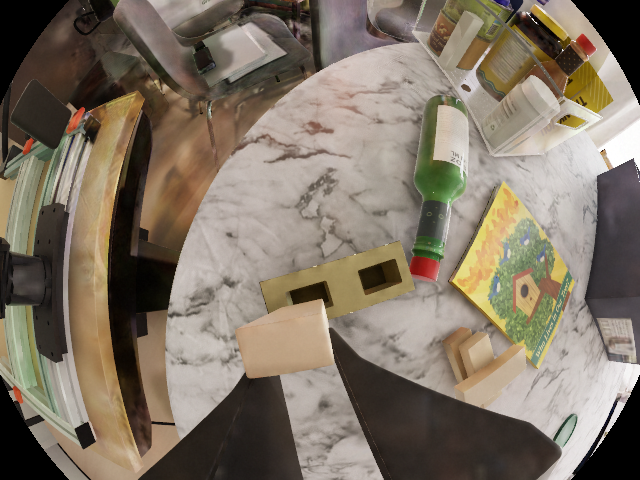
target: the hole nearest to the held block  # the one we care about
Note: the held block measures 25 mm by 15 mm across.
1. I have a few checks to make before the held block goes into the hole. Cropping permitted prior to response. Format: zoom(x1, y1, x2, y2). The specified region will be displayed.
zoom(250, 250, 380, 380)
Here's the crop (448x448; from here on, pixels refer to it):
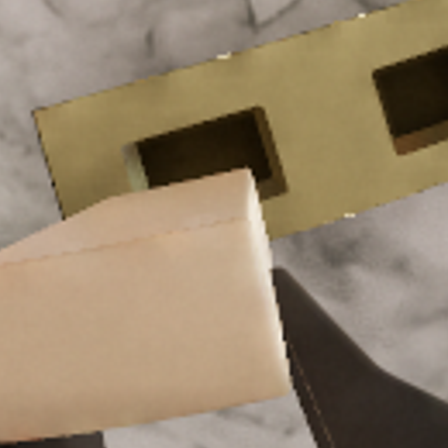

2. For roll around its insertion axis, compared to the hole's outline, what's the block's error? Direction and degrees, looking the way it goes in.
Clockwise 3°

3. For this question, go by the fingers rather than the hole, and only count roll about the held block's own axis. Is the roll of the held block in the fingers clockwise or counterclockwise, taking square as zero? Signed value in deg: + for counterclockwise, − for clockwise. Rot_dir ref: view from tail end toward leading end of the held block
-6

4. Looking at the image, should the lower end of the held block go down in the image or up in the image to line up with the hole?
up

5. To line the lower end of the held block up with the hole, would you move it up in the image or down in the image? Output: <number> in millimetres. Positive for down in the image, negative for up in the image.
-9.0

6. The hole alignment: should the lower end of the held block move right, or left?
right

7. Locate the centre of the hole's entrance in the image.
(204, 169)

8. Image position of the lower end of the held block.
(187, 226)

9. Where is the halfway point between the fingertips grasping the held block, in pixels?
(188, 347)

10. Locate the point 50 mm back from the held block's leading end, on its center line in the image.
(151, 282)

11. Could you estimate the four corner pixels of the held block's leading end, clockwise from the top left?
(104, 198), (250, 166), (270, 253), (125, 284)

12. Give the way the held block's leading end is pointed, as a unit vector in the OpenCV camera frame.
[0.01, 0.19, 0.98]

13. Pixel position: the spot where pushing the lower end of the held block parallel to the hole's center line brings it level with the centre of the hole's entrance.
(187, 219)

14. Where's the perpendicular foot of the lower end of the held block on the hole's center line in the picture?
(204, 173)

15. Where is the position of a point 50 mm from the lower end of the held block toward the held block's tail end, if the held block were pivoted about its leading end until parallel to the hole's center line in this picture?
(179, 291)
